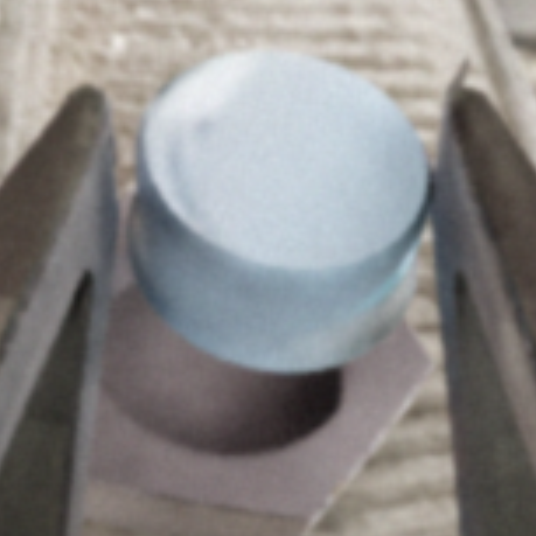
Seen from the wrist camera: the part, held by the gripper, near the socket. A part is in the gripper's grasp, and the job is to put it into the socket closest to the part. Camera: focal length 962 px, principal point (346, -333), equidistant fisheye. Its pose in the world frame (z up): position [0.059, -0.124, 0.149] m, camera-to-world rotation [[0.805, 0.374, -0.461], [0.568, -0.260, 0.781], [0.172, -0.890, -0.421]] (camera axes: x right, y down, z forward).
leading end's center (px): (272, 248)
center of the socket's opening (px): (221, 335)
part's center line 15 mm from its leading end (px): (291, 179)
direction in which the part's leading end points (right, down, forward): [-0.19, 0.90, 0.40]
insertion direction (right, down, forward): [-0.17, 0.89, 0.42]
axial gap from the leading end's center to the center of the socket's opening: 19 mm
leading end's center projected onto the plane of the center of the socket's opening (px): (255, 315)
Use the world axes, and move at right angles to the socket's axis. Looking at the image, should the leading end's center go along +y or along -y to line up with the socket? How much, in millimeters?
5 mm -y
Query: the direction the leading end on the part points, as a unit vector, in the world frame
[0.00, -0.02, -1.00]
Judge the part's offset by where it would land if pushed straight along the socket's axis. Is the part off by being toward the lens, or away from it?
Away from the lens, 4 mm.
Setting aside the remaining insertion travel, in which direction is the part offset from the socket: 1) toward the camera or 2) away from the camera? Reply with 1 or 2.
2
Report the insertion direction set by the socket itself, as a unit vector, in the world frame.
[0.00, 0.00, -1.00]
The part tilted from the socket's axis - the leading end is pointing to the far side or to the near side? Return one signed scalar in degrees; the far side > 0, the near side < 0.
-1
